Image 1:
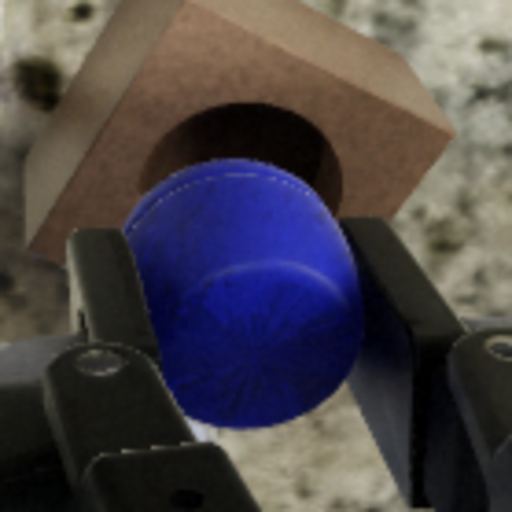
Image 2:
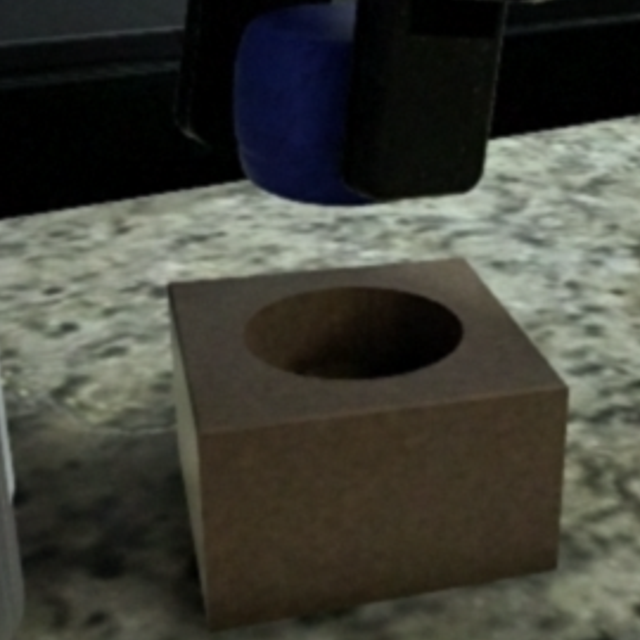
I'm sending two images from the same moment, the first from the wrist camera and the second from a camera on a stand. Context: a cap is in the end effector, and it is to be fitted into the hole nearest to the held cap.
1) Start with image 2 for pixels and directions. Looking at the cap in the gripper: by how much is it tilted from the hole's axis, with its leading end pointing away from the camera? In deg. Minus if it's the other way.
1

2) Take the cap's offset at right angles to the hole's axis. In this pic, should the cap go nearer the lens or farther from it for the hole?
Nearer

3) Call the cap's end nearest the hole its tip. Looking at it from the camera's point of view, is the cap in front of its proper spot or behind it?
behind

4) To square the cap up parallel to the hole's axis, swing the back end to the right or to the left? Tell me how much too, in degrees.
0°
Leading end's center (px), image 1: (223, 247)
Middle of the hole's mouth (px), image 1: (239, 194)
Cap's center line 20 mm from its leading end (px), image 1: (248, 336)
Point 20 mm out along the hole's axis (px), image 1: (262, 265)
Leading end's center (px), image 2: (348, 175)
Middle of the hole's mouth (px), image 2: (354, 329)
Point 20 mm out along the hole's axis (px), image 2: (353, 201)
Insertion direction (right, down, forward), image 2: [-0.05, 0.93, 0.37]
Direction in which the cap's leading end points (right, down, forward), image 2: [-0.04, 0.92, 0.39]
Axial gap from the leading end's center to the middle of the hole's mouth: 21.6 mm
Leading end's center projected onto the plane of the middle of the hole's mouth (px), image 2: (349, 309)
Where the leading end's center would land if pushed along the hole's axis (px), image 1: (201, 171)
